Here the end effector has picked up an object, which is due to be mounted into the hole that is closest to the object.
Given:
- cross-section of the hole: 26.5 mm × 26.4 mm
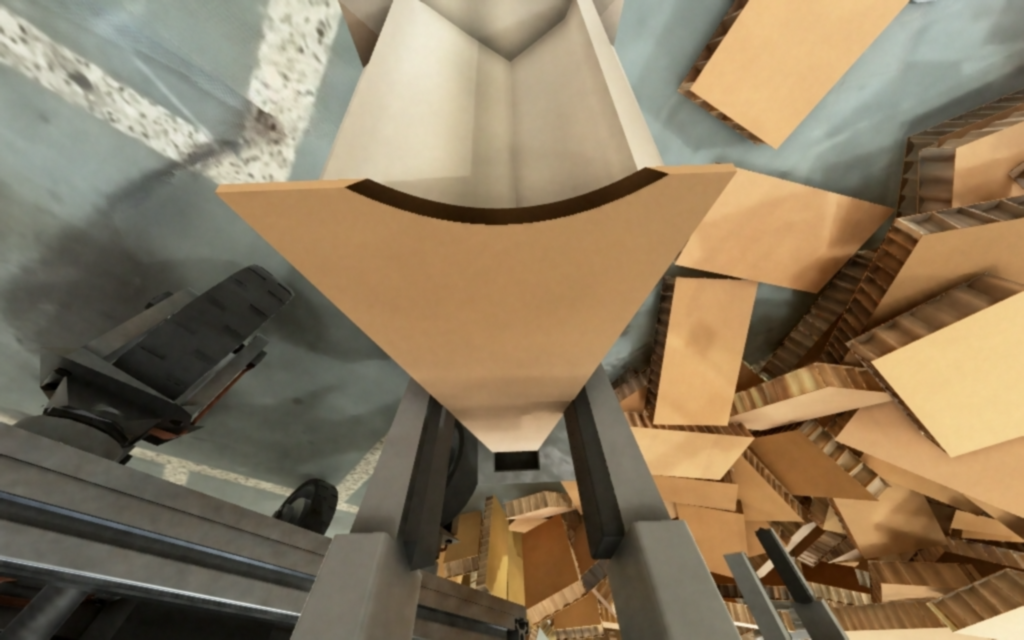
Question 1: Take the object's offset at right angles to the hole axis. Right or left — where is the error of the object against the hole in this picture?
Left
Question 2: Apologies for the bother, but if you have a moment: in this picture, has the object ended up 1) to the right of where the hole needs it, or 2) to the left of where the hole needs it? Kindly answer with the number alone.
2
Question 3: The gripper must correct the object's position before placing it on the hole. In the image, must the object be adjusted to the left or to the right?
To the right
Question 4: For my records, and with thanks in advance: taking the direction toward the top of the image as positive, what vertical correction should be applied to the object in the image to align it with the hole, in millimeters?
-9.9 mm
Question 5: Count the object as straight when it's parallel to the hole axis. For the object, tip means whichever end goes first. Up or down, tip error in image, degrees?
Down 4.6°
